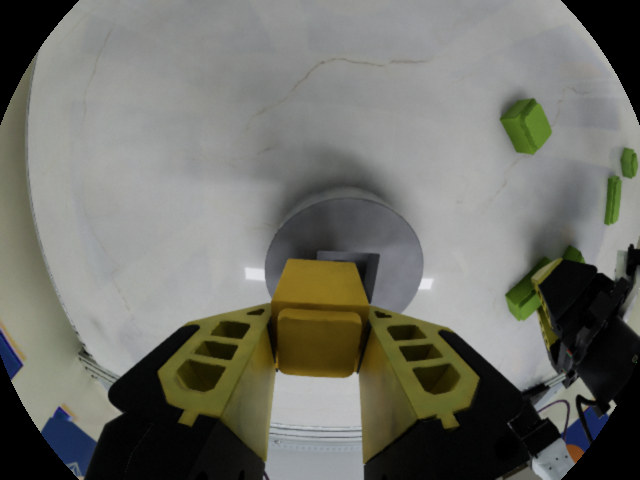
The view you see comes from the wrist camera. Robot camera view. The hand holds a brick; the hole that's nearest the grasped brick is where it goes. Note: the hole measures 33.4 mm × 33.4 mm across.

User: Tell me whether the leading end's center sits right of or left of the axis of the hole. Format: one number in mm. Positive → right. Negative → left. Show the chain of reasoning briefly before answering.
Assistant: Leading end at (319, 290), hole at (346, 279)
Gap along the axis ≈ 15.3 mm
Pushed straight in, it lands at (319, 275)
Its miss has a component of 25.9 px left
Scale that way ≈ 1.83 px/mm
Offset = 25.9 / 1.83 = 14.2 mm
Answer: -14.2

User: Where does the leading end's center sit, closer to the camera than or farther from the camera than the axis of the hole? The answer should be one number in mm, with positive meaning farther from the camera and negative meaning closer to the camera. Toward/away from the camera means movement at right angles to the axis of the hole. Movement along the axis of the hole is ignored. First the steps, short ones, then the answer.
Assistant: Leading end at (319, 290), hole at (346, 279)
Gap along the axis ≈ 15.3 mm
Pushed straight in, it lands at (319, 275)
Its miss has a component of 6.4 px closer to the camera
Scale that way ≈ 1.56 px/mm
Offset = 6.4 / 1.56 = 4.1 mm
Answer: -4.1

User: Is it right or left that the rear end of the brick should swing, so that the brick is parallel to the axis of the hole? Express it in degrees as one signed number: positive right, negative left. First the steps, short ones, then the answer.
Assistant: Leading end at (319, 290)
30 mm back along its center line: (318, 327)
If it were straight, that would be at (318, 333)
The difference has a component of 0.7 px right
At about 2.64 px/mm, that's 0.7 / 2.64 = 0.3 mm
Its rear end leans asin(0.3 / 30) = 1° that way, so its leading end points left
Answer: -1

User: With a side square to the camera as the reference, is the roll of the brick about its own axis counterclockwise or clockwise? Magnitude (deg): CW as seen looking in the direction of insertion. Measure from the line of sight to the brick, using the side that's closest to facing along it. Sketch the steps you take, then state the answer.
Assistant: Across its leading end, its midline runs from (287, 288) to (351, 292)
Square to the camera, that would run from (287, 289) to (351, 291)
So it's rolled about 2° clockwise
Answer: clockwise, 2°

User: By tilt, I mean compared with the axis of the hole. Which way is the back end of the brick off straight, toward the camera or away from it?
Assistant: Toward the camera, by 6°.

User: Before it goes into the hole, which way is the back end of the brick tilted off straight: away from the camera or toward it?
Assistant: The back end is tilted 6° toward the camera.

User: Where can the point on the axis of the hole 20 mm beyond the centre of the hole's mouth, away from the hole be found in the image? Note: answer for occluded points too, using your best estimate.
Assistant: (349, 301)
